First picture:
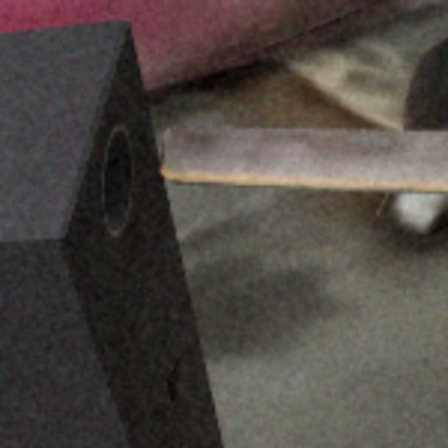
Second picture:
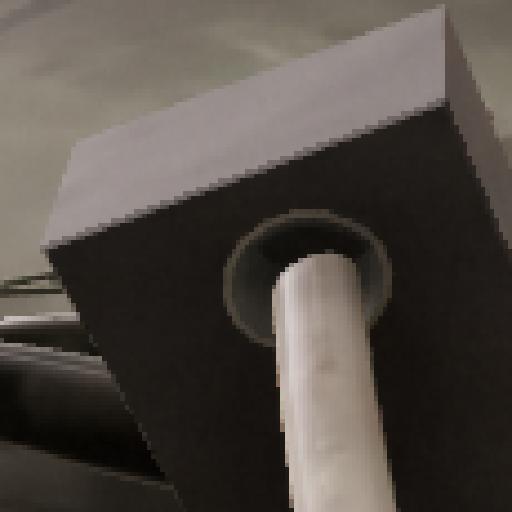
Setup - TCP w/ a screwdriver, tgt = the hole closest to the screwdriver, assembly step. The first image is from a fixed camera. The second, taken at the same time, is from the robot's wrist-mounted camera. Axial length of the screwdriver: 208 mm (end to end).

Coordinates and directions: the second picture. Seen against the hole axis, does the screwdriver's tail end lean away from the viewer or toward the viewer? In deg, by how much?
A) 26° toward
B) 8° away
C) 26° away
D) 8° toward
B
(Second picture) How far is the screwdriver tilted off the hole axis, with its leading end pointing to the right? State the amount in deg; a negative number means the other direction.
-8
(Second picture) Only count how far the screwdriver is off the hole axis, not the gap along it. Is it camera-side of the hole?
Yes.
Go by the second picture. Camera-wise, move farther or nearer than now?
Farther
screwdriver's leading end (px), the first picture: (160,154)
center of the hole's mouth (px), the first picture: (118,181)
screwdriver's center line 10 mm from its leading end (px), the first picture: (280,158)
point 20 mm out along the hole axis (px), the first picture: (358,169)
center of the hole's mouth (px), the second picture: (307,283)
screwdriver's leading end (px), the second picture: (315,280)
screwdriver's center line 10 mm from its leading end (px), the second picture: (331,384)
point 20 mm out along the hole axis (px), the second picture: (290,450)
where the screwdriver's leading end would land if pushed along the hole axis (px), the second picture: (317,252)
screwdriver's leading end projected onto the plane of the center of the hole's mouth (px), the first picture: (117,156)
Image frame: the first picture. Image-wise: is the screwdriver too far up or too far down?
Too far up
